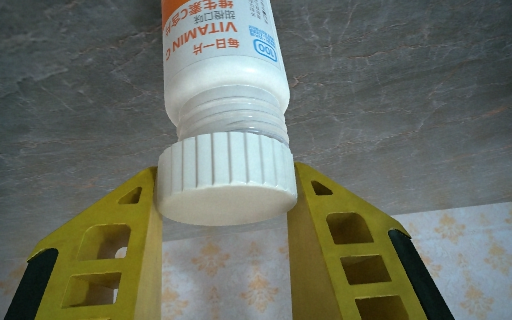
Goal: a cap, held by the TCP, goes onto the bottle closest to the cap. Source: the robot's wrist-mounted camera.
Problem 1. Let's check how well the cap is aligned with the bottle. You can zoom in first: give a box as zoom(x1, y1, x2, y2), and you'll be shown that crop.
zoom(120, 50, 340, 270)
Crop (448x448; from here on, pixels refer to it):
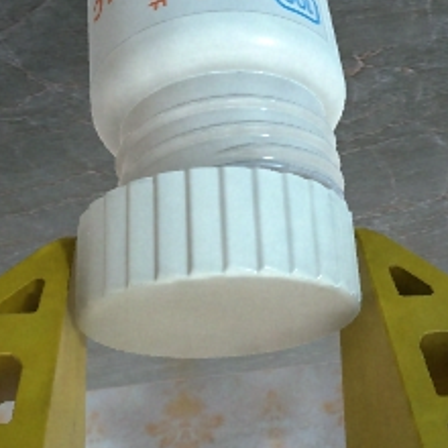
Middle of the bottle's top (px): [235, 223]
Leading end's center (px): [217, 232]
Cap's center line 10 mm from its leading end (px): [220, 293]
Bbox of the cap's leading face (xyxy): [78, 166, 351, 278]
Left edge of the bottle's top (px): [122, 237]
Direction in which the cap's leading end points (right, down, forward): [-0.08, -0.91, 0.41]
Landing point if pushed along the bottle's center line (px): [215, 217]

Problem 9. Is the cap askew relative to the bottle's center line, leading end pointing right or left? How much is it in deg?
Right, 4°

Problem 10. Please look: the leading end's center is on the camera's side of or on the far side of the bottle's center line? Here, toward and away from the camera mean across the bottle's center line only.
Camera's side

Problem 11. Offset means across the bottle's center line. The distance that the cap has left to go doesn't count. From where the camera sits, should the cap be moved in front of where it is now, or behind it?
behind
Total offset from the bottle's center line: 4 mm
